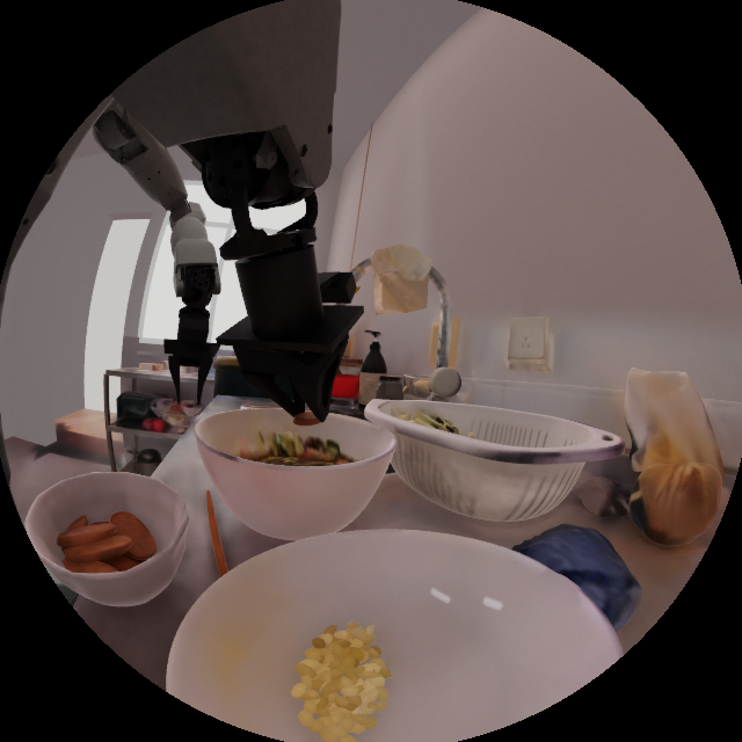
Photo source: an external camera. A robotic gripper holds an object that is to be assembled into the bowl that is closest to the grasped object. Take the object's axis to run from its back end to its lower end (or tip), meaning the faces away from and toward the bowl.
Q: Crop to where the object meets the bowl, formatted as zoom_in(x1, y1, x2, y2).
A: zoom_in(120, 230, 460, 570)
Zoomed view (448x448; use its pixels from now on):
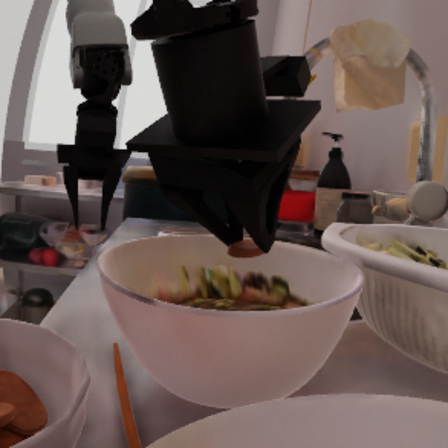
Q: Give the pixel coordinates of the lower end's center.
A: x=250, y=251
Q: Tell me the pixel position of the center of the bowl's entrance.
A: x=230, y=261
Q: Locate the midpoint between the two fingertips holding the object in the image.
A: x=253, y=246
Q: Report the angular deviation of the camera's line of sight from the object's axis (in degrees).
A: 78
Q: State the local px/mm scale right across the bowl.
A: 1.5
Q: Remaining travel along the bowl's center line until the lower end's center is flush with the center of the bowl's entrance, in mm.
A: 3.1 mm
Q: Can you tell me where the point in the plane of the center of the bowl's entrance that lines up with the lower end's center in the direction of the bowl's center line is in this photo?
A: x=249, y=255
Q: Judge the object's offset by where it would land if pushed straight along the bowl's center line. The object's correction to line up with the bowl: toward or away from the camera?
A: Toward
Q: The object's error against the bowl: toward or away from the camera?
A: Away
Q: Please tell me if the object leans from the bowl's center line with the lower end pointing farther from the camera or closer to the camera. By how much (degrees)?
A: 1 degree closer
